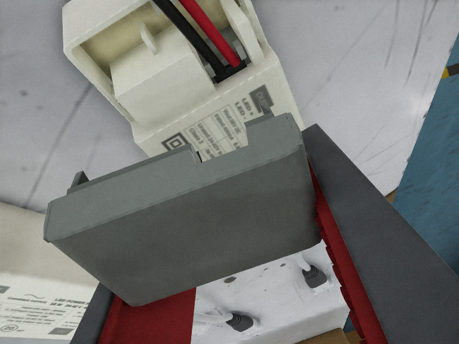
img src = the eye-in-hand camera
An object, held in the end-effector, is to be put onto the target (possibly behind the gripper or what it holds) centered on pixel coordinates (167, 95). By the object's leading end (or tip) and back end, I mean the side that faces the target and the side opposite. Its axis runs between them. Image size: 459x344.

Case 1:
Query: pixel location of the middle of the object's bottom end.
(191, 174)
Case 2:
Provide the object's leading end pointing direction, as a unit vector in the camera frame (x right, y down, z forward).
[-0.19, -0.69, 0.70]
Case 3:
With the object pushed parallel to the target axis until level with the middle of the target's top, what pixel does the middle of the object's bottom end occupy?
(168, 104)
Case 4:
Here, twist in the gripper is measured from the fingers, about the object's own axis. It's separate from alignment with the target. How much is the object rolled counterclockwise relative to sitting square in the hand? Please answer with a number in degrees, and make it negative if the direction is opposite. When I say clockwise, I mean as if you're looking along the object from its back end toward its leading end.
-14
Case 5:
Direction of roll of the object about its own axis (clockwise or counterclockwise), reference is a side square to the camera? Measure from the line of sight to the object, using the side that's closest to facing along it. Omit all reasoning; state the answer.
Counterclockwise
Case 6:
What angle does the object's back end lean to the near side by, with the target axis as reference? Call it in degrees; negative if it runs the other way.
5
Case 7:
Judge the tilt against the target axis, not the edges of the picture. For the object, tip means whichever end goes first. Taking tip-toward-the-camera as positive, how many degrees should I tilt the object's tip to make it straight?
5 degrees
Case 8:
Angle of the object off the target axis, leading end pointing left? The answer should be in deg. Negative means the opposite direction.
-6
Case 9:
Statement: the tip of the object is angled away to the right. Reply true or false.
true
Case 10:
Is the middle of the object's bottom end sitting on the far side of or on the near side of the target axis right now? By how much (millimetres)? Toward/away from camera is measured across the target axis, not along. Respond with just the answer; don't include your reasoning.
Far side, 2.5 mm
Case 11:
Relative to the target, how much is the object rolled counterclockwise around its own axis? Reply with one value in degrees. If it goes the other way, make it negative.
-8
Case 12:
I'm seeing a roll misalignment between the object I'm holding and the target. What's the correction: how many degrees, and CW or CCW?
8° CCW
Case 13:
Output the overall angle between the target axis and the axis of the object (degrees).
8°
